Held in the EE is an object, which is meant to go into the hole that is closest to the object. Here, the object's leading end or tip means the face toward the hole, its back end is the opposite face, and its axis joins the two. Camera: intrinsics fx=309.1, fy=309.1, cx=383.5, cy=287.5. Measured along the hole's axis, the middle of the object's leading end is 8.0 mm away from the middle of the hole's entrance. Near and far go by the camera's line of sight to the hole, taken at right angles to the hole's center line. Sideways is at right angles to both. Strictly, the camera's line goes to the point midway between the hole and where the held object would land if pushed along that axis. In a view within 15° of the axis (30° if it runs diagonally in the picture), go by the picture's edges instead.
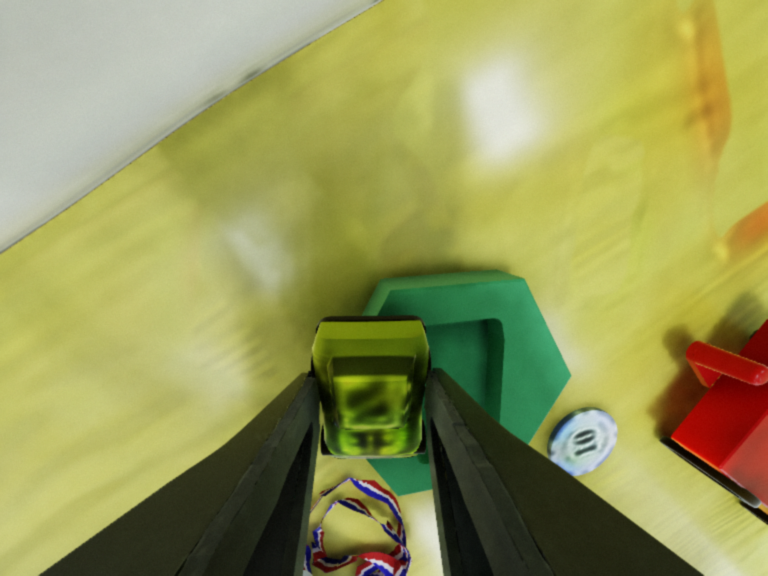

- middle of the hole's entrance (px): (458, 394)
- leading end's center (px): (373, 389)
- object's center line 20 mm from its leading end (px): (371, 439)
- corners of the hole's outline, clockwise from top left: (411, 327), (506, 316), (498, 450), (414, 466)
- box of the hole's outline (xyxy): [411, 316, 506, 466]
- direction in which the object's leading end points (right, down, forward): [-0.02, -0.40, 0.92]
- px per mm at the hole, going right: 2.6
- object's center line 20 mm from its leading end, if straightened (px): (384, 429)
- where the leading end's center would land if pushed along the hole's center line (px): (369, 377)

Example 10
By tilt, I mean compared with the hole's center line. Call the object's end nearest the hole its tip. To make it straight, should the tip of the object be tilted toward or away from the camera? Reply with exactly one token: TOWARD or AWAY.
AWAY

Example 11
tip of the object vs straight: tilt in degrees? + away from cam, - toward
-5°

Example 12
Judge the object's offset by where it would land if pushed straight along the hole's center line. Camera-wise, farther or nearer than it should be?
Nearer

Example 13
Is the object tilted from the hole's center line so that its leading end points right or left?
right

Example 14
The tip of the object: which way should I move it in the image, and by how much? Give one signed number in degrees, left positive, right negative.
13°

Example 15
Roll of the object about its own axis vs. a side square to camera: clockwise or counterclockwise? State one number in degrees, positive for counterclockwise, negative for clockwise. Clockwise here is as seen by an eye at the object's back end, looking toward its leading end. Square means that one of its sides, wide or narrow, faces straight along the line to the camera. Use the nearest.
+2

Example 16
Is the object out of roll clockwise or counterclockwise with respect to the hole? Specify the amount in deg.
clockwise, 1 degree
